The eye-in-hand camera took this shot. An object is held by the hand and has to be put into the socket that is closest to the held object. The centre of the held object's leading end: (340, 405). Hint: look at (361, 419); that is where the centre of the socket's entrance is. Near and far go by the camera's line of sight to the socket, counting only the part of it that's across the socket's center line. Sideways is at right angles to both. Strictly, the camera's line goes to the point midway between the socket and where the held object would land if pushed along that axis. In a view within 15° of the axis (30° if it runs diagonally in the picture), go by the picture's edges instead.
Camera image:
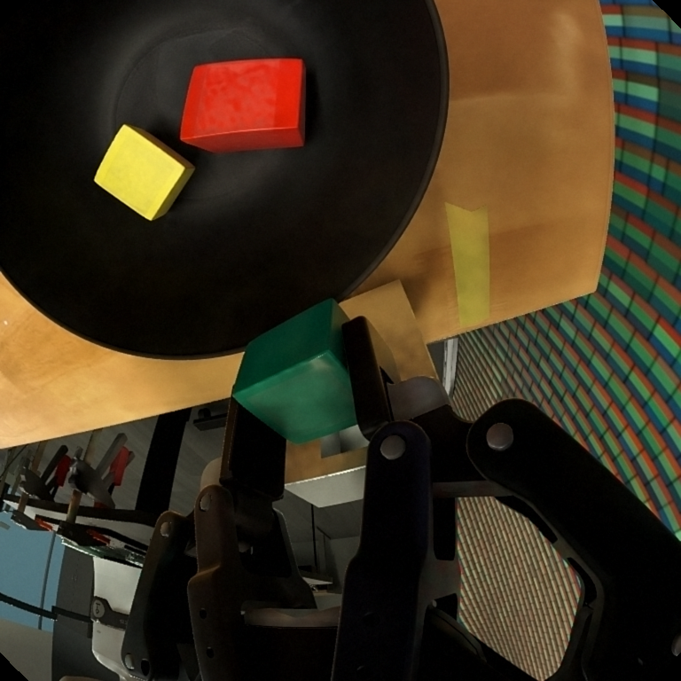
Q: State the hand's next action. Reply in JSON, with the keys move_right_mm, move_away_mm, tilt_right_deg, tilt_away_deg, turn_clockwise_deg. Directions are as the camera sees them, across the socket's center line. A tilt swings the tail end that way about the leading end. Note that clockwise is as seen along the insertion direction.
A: {"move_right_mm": 3.0, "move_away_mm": 2.4, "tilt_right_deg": 3, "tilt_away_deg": -6, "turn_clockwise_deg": 0}
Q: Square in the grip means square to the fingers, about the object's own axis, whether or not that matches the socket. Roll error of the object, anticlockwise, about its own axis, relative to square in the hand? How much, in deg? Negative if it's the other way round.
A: -1.3
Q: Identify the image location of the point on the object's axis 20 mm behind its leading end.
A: (308, 371)
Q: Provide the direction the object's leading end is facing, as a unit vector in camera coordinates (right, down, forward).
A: [0.50, 0.66, 0.56]
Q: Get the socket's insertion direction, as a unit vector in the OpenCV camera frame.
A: [0.41, 0.65, 0.64]
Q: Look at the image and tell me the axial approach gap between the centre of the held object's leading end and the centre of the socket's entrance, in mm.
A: 17.1 mm
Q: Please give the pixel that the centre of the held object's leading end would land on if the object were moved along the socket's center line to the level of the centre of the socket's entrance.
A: (358, 427)
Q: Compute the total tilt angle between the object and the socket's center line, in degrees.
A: 6.7°
